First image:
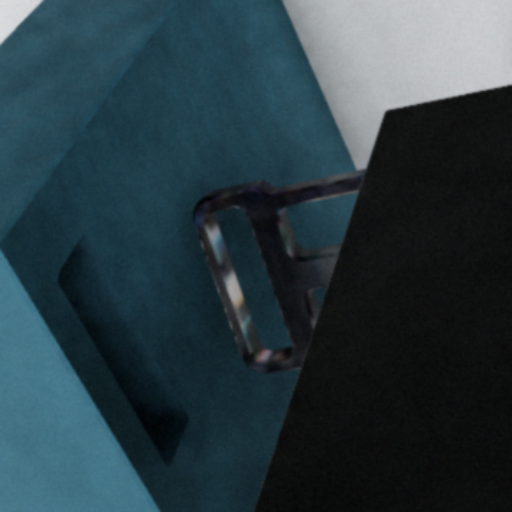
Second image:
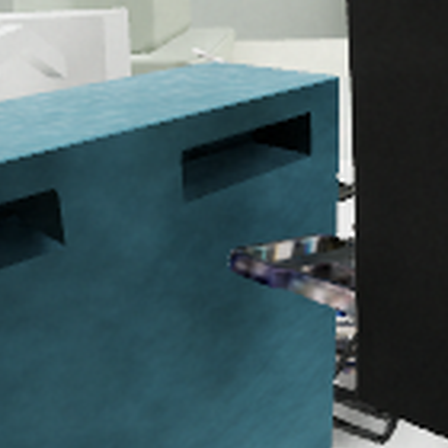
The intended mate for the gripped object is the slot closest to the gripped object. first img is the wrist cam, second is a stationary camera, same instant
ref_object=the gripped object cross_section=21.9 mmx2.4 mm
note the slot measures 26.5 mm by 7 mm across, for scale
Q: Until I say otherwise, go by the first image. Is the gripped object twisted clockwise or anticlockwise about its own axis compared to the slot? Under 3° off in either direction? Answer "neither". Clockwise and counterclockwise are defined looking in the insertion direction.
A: Clockwise
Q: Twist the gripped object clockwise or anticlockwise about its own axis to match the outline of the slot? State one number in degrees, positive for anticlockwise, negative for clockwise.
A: 14
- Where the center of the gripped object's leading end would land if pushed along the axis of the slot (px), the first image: (173, 296)
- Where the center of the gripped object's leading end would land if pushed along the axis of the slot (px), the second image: (243, 236)
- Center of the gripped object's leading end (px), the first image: (220, 287)
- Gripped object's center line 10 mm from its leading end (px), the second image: (336, 268)
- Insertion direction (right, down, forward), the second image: [-0.76, -0.11, 0.64]
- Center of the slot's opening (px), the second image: (253, 153)
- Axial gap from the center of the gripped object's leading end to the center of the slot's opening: 0.61 cm
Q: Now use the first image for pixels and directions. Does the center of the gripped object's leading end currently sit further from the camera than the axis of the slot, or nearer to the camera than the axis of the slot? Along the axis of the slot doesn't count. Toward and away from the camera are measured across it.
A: Further
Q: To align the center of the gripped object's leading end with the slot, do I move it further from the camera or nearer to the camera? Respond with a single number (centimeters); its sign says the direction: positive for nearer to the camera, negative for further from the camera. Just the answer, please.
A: 1.09
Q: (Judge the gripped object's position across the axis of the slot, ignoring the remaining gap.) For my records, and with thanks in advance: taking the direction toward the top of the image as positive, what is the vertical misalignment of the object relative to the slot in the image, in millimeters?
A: +5.0 mm
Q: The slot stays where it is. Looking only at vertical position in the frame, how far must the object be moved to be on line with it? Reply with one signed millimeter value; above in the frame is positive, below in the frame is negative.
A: -5.0 mm
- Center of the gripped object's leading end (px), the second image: (276, 247)
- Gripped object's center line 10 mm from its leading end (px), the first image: (300, 271)
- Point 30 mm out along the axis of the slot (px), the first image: (393, 305)
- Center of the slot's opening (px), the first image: (127, 353)
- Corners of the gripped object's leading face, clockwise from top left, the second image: (223, 248), (322, 231), (320, 246), (220, 266)
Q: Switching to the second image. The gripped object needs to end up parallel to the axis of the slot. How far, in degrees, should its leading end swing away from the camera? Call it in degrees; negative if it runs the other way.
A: 0
